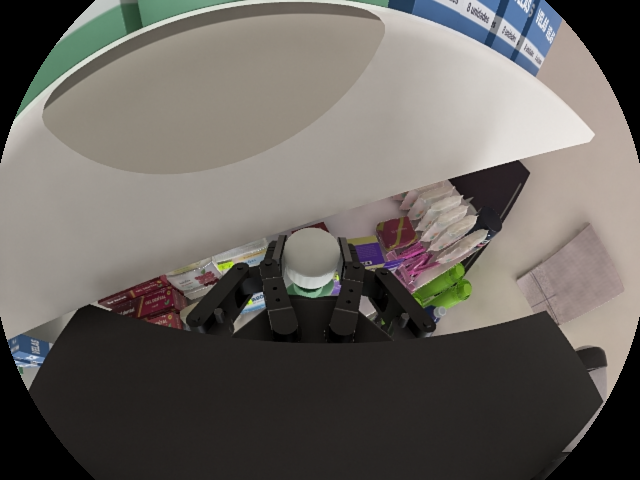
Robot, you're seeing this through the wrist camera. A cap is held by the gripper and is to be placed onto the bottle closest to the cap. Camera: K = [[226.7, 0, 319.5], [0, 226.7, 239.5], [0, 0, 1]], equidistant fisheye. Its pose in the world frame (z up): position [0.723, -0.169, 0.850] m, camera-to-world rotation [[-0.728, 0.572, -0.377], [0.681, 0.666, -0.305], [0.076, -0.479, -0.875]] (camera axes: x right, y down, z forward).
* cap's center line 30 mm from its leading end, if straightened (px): [312, 250]
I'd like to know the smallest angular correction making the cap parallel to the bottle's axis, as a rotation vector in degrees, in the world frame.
[3, -3, 0]
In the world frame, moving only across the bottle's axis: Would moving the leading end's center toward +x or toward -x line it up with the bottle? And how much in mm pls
-x, 9 mm
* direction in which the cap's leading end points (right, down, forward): [-0.08, 0.42, 0.90]
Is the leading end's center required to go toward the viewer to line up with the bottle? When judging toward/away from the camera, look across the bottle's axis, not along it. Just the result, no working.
no
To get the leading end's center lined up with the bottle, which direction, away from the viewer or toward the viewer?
away
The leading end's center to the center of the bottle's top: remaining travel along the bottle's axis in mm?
Hard to tell at this size: roughly 59 to 86 mm. A closer look would settle it.
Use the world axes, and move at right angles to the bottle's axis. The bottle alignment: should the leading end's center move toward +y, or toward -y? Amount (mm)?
-y, 9 mm
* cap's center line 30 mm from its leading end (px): [312, 252]
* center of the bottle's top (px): [309, 277]
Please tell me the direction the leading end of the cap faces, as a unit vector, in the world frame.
[-0.04, -0.05, -1.00]
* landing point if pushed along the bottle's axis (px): [308, 288]
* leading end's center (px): [310, 265]
